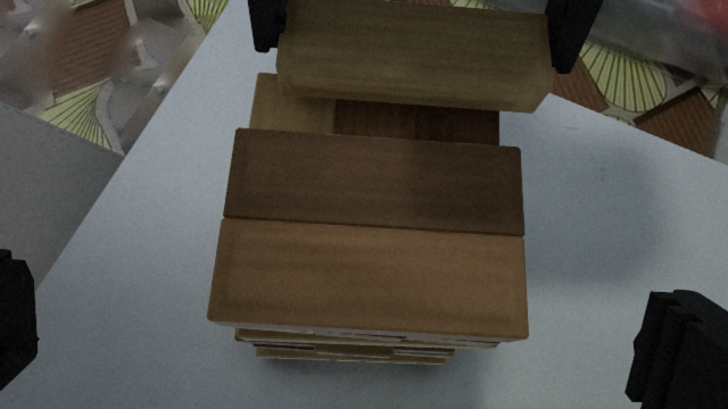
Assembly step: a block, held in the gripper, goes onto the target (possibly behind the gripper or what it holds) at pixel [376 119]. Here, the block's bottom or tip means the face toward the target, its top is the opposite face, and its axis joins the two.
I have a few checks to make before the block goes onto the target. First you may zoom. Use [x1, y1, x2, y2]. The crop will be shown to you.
[220, 0, 620, 400]
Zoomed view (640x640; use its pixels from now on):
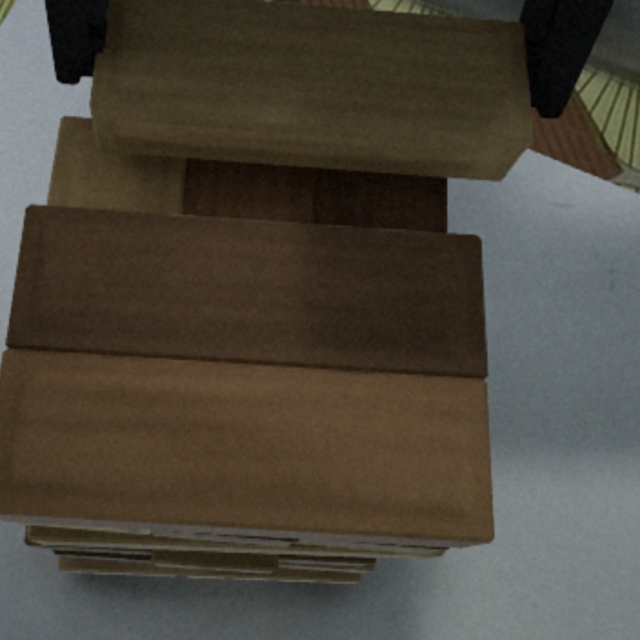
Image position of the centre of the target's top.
(250, 191)
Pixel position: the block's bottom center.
(303, 110)
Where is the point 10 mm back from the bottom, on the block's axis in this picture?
(312, 73)
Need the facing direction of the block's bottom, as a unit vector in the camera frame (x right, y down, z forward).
[-0.06, 0.32, 0.95]
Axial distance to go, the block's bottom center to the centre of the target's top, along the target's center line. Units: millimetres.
2.7 mm
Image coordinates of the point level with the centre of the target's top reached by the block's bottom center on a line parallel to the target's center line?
(301, 119)
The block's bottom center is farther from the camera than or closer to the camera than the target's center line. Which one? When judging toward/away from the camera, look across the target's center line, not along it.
farther
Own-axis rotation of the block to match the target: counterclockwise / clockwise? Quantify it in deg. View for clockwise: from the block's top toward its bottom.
1° clockwise
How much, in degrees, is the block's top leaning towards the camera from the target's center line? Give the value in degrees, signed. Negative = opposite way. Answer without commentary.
0
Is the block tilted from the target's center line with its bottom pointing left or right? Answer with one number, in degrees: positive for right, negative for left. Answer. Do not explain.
-1
